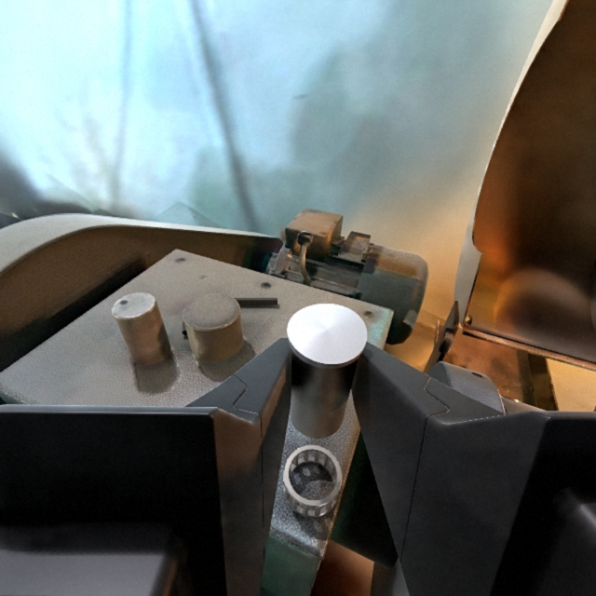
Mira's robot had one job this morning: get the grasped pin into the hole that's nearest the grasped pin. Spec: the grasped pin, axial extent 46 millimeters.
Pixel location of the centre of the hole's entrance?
x=312, y=473
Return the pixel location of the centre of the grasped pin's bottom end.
x=316, y=412
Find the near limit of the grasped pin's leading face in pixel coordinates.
x=312, y=439
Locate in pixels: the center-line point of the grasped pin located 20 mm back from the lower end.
x=320, y=382
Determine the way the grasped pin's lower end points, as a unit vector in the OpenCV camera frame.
[-0.02, 0.73, 0.68]
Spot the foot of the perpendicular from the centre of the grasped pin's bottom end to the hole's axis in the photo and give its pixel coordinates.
x=319, y=431
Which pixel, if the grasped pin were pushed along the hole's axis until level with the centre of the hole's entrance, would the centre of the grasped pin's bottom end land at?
x=310, y=456
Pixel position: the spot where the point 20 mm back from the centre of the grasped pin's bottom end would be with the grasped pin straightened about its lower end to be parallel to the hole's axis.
x=320, y=379
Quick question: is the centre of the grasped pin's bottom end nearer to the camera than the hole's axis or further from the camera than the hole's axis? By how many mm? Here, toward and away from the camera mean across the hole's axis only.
6.9 mm further
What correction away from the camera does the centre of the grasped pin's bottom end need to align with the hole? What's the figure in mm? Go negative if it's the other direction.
-6.9
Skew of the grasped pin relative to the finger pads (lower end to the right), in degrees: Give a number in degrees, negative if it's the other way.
0
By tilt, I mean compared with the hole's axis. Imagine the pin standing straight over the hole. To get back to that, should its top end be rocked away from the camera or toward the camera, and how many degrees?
Away from the camera, 3 degrees.
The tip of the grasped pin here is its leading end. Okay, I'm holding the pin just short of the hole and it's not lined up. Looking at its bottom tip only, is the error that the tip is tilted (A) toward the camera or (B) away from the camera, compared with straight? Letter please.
B
